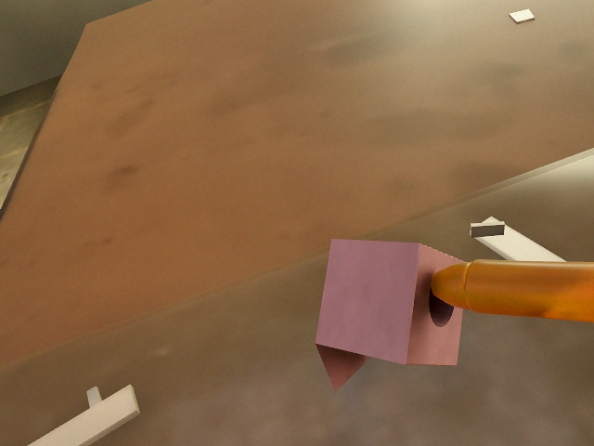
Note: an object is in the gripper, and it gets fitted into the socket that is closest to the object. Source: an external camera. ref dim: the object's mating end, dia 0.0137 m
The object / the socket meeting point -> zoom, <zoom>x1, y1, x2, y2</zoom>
<zoom>304, 156, 594, 446</zoom>
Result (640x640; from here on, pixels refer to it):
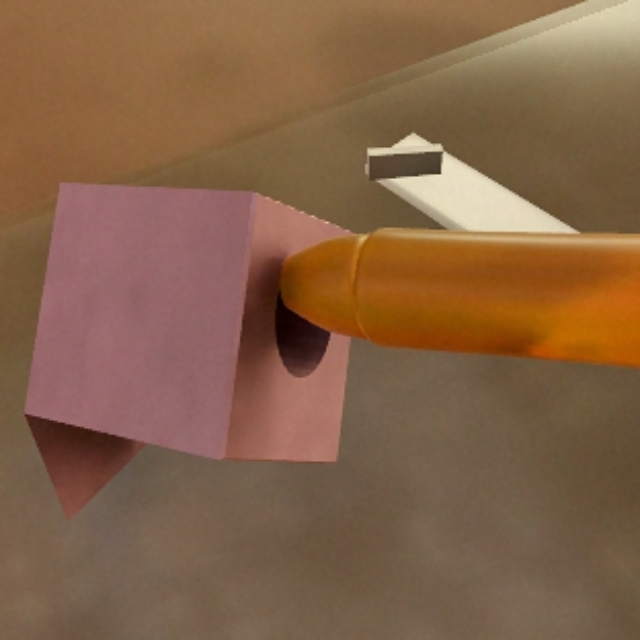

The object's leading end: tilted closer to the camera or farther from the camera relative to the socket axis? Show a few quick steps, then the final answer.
If it were straight, the object would be seen about 63° from end-on
It's seen about 62° from end-on
Its tail end leans 63 - 62 = 1° closer to the camera, so its leading end points farther from the camera
Answer: Farther

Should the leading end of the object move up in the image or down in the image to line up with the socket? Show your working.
Leading end at [291, 282], socket at [305, 313]
Gap along the axis ≈ 1.4 mm
Pushed straight in, it lands at [281, 281]
Its miss has a component of 29.0 px up in the image
Scale that way ≈ 7.88 px/mm
Offset = 29.0 / 7.88 = 3.7 mm
Answer: Down

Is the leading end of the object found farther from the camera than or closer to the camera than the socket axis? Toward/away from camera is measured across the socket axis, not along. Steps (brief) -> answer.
Leading end at [291, 282], socket at [305, 313]
Gap along the axis ≈ 1.4 mm
Pushed straight in, it lands at [281, 281]
Its miss has a component of 26.9 px closer to the camera
Scale that way ≈ 3.63 px/mm
Offset = 26.9 / 3.63 = 7.4 mm
Answer: Closer

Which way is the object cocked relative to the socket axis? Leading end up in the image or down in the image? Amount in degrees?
Down, 3°

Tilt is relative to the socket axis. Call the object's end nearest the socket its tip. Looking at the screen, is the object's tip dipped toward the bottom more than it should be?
Yes
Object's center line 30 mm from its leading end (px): [553, 296]
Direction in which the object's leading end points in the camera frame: [-0.72, 0.04, 0.69]
